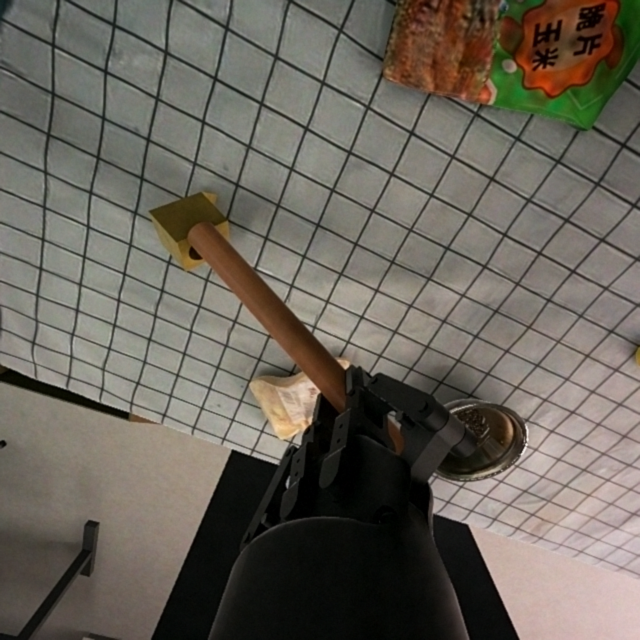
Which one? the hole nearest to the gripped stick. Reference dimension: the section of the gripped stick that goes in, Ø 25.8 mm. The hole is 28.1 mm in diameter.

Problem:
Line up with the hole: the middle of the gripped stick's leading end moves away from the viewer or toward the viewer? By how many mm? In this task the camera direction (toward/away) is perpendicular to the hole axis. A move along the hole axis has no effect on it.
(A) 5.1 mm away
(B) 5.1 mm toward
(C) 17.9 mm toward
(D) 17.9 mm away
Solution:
D
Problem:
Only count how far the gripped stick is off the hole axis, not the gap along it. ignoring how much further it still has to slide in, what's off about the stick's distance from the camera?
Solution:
it's too close
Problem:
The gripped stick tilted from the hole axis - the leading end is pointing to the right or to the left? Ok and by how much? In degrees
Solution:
0°
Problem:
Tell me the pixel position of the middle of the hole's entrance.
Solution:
(202, 248)
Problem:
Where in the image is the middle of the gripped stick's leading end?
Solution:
(201, 233)
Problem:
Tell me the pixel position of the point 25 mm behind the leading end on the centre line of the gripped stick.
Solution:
(218, 253)
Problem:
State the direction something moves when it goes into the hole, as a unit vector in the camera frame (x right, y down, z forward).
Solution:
[-0.68, -0.72, 0.15]
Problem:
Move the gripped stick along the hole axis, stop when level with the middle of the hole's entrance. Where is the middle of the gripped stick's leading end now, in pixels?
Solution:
(201, 233)
